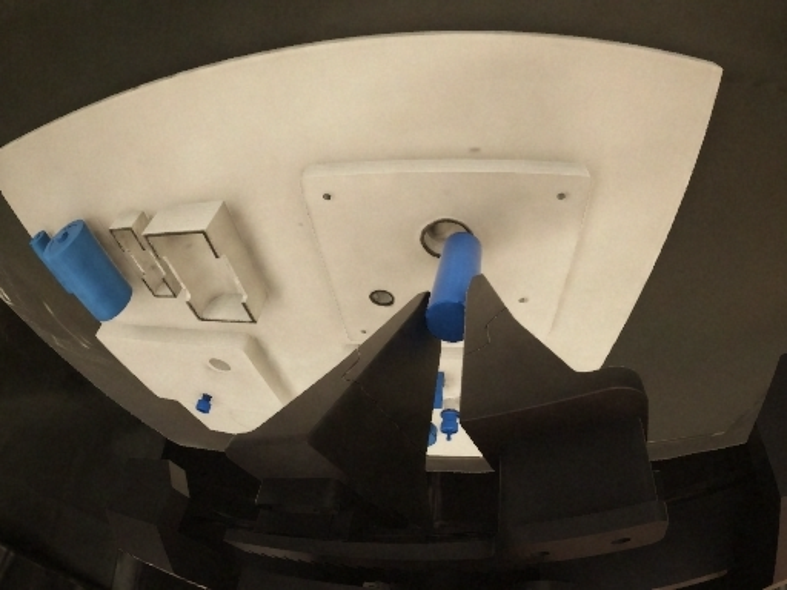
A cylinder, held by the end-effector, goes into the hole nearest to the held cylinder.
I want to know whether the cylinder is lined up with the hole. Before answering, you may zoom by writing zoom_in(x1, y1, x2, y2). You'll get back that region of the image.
zoom_in(330, 150, 570, 390)
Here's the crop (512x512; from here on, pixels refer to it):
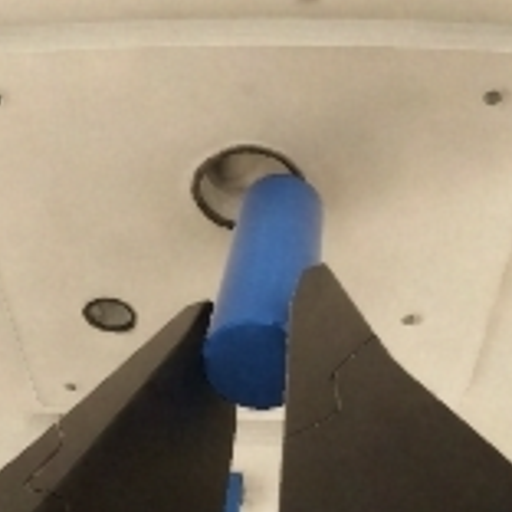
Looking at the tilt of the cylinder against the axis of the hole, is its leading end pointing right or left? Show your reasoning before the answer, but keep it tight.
Leading end at [281, 211]
30 mm back along its center line: [269, 295]
If it were straight, that would be at [283, 336]
The difference has a component of 15.0 px left
At about 6.19 px/mm, that's 15.0 / 6.19 = 2.4 mm
Its tail end leans asin(2.4 / 30) = 5° that way, so its leading end points right
Final answer: Right
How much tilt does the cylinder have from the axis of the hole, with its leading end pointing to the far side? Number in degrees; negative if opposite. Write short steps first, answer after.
Leading end at [281, 211]
30 mm back along its center line: [269, 295]
If it were straight, that would be at [283, 336]
The difference has a component of 34.8 px to the near side
At about 4.01 px/mm, that's 34.8 / 4.01 = 8.7 mm
Its tail end leans asin(8.7 / 30) = 17° that way, so its leading end points to the far side
Final answer: 17
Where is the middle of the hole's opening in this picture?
[248, 190]
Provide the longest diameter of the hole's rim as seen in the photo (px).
96 px
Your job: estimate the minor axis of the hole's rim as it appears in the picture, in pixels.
72 px
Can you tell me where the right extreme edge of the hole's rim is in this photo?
[297, 190]
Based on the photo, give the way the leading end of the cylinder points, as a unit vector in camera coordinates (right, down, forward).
[0.21, -0.53, 0.82]
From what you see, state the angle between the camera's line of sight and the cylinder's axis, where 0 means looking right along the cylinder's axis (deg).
26°
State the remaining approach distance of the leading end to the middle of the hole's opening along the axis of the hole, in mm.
5.6 mm
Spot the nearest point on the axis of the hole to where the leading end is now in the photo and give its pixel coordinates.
[248, 210]
